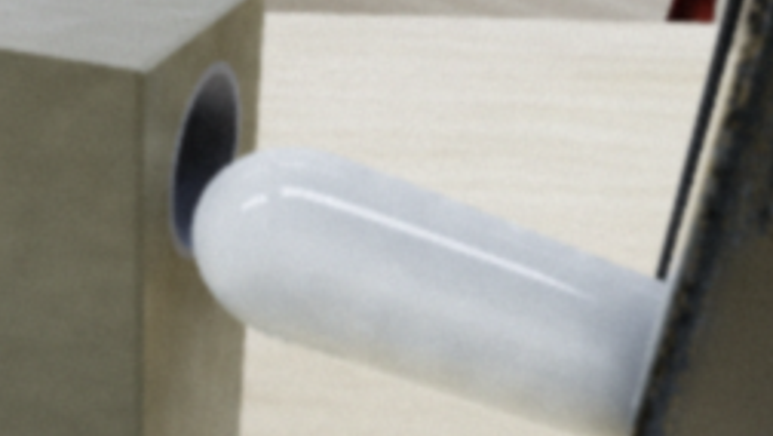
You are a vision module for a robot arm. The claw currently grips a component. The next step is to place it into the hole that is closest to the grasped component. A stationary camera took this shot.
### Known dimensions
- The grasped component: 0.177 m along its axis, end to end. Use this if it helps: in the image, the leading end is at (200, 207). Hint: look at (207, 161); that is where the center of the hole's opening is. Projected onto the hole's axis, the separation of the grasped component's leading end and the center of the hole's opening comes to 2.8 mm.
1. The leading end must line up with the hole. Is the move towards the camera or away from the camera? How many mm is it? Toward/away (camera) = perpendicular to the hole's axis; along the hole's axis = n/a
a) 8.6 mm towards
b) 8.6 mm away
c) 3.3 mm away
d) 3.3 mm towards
b

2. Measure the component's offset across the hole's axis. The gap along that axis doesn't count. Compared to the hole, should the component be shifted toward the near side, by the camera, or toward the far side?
Toward the far side, 8.6 mm.

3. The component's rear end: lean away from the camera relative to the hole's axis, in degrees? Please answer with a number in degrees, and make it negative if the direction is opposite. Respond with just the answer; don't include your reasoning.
0

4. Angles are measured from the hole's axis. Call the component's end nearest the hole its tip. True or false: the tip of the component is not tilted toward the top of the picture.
False

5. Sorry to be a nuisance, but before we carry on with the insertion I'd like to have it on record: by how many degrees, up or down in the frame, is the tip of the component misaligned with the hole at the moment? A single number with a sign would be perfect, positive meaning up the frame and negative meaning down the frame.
+9°

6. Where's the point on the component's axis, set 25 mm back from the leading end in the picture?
(558, 335)

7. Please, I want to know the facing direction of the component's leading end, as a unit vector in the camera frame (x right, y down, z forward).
[-0.92, -0.33, 0.22]

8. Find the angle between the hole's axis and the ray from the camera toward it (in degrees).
73°

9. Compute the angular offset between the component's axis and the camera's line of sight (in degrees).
73°

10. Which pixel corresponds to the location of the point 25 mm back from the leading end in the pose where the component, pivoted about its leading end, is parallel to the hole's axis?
(574, 278)

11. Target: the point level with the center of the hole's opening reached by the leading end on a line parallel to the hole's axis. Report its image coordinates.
(162, 199)

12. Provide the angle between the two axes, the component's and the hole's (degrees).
9°
